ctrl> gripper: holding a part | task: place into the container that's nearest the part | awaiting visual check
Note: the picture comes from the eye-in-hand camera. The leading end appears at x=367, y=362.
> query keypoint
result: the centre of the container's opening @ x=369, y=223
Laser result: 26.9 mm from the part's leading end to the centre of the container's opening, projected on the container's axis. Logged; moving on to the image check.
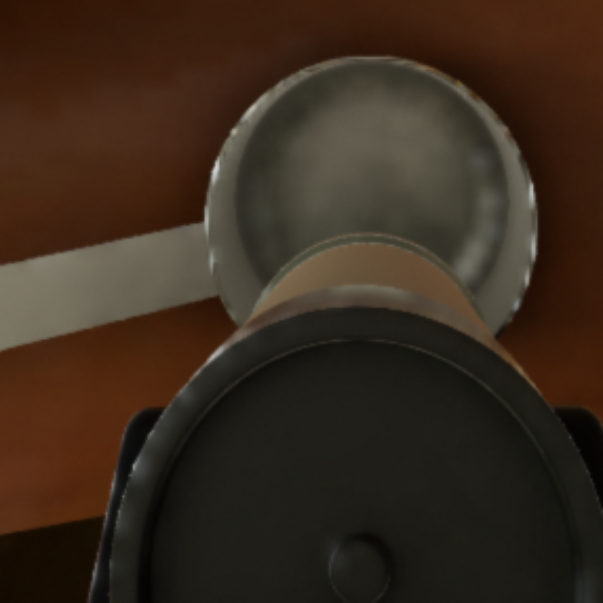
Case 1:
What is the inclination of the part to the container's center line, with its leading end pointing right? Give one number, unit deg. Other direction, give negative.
0
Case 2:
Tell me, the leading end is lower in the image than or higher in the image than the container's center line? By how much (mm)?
Lower, 12.9 mm
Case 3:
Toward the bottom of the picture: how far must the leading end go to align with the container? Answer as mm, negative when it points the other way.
-12.9
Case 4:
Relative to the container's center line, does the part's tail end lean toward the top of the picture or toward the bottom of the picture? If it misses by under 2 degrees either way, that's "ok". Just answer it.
Up
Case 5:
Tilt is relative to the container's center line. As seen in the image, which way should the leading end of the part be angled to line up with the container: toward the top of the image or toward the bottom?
top
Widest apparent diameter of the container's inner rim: 333 px
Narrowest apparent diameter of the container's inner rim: 321 px
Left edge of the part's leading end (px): x=244, y=360
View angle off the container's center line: 11 degrees
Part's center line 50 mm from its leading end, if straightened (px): x=359, y=572
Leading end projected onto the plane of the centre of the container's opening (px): x=369, y=304
